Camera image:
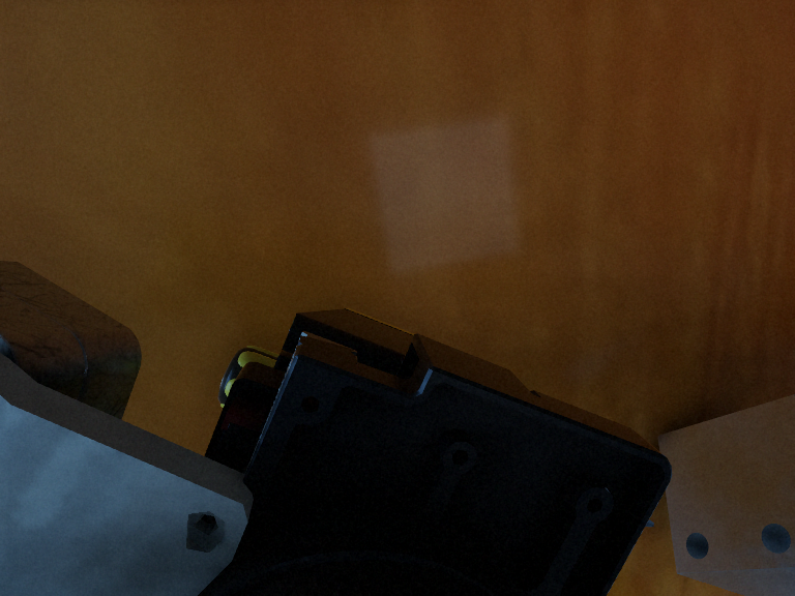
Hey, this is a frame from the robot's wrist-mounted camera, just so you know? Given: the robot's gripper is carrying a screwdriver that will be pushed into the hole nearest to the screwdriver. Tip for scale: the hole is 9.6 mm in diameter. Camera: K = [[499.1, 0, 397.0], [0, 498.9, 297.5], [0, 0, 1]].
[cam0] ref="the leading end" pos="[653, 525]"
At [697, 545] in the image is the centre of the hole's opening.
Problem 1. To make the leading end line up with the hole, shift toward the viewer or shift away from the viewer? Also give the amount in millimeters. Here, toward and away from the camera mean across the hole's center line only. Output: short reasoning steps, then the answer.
Leading end at [653, 525], hole at [697, 545]
Gap along the axis ≈ 25.6 mm
Pushed straight in, it lands at [701, 542]
Its miss has a component of 4.1 px toward the viewer
Scale that way ≈ 2.45 px/mm
Offset = 4.1 / 2.45 = 1.7 mm
=> Away, 1.7 mm
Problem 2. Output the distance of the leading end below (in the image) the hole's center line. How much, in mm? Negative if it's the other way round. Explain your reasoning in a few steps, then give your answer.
Leading end at [653, 525], hole at [697, 545]
Gap along the axis ≈ 25.6 mm
Pushed straight in, it lands at [701, 542]
Its miss has a component of 4.8 px toward the top of the picture
Scale that way ≈ 2.68 px/mm
Offset = 4.8 / 2.68 = 1.8 mm
=> -1.8
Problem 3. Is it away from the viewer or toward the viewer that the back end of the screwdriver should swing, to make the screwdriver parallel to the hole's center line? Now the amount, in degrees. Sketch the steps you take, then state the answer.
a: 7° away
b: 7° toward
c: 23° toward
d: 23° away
Leading end at [653, 525]
50 mm back along its center line: [537, 483]
If it were straight, that would be at [546, 487]
The difference has a component of 10.9 px away from the viewer
At about 1.83 px/mm, that's 10.9 / 1.83 = 6.0 mm
Its back end leans asin(6.0 / 50) = 7° that way, so its leading end points toward the viewer
=> b
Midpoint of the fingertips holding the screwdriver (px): [350, 411]
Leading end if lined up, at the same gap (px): [648, 528]
